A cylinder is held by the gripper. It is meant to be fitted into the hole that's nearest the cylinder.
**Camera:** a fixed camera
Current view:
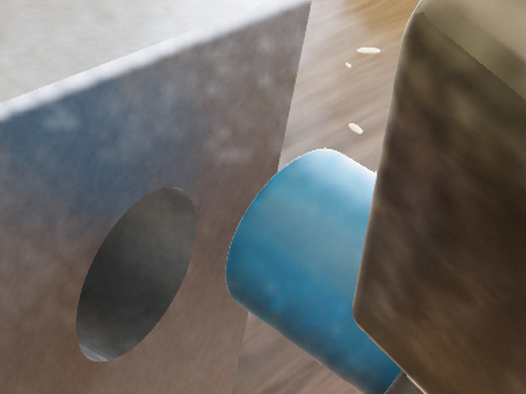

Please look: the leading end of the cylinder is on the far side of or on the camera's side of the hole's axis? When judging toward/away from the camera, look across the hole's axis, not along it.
far side
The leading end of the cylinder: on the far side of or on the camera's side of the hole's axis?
far side
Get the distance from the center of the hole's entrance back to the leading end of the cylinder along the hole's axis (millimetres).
15.1
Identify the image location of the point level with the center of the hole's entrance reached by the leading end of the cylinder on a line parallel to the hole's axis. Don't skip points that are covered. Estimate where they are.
[213, 193]
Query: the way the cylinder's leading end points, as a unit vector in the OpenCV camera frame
[-0.68, -0.52, 0.52]
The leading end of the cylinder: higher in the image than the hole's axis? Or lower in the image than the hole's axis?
higher
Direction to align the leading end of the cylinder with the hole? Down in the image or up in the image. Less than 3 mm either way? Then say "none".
down
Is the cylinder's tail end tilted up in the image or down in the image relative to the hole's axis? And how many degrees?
8.0° down
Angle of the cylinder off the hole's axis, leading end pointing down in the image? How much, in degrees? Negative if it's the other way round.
-8.0
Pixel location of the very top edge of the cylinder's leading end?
[336, 150]
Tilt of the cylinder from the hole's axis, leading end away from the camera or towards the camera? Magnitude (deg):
5.5° away
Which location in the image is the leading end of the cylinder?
[285, 227]
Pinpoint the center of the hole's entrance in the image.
[138, 276]
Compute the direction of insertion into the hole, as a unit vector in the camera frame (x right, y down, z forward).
[-0.79, -0.42, 0.45]
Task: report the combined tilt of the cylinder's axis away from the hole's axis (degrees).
9.7
